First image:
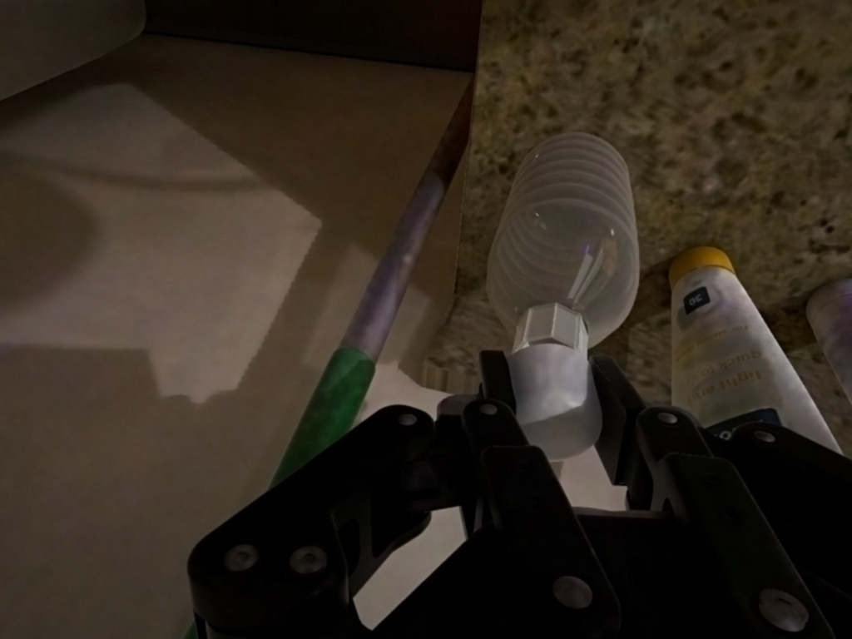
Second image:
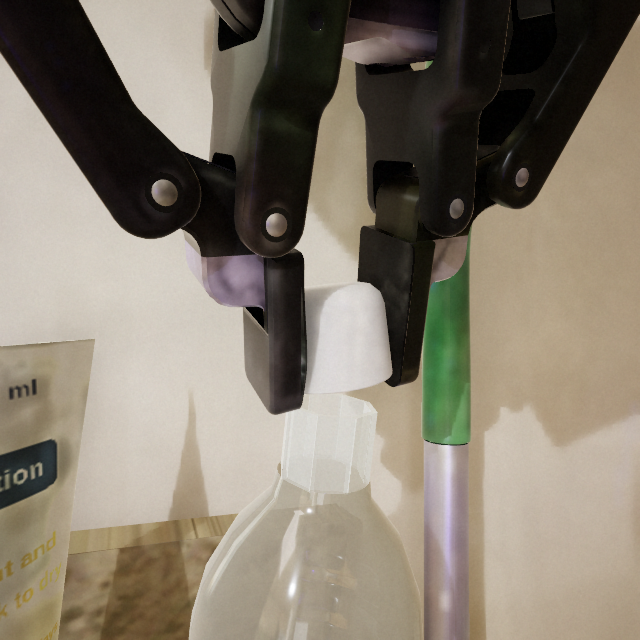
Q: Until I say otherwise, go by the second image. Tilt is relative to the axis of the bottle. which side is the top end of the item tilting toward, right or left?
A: left
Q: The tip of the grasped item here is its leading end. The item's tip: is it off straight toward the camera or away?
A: Away, by 3°.
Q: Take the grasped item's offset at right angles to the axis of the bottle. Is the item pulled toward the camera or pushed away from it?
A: pushed
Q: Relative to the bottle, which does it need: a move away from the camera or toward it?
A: toward
